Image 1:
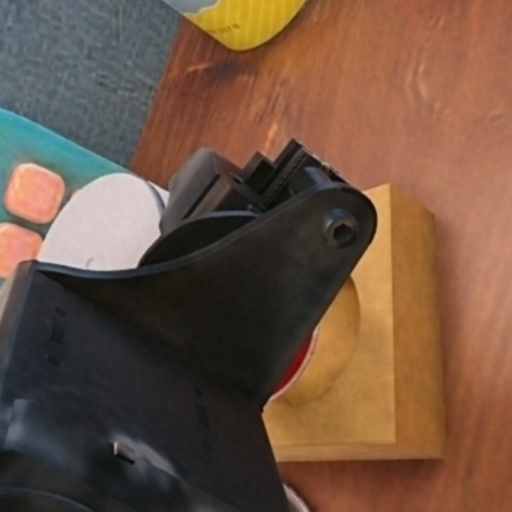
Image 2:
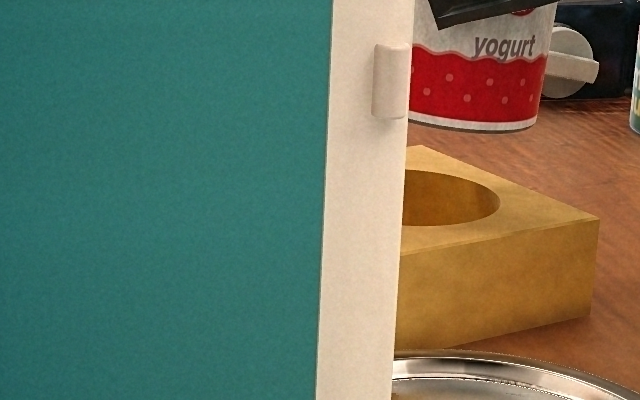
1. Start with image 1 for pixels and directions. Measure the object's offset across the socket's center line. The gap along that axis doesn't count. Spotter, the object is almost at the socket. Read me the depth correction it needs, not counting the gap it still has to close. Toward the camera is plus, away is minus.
-9.1 mm
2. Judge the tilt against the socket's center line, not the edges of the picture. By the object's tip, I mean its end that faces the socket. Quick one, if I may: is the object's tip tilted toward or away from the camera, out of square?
Away
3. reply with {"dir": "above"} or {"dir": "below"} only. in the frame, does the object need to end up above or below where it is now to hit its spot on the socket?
{"dir": "above"}
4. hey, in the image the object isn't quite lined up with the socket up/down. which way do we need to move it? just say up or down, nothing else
up
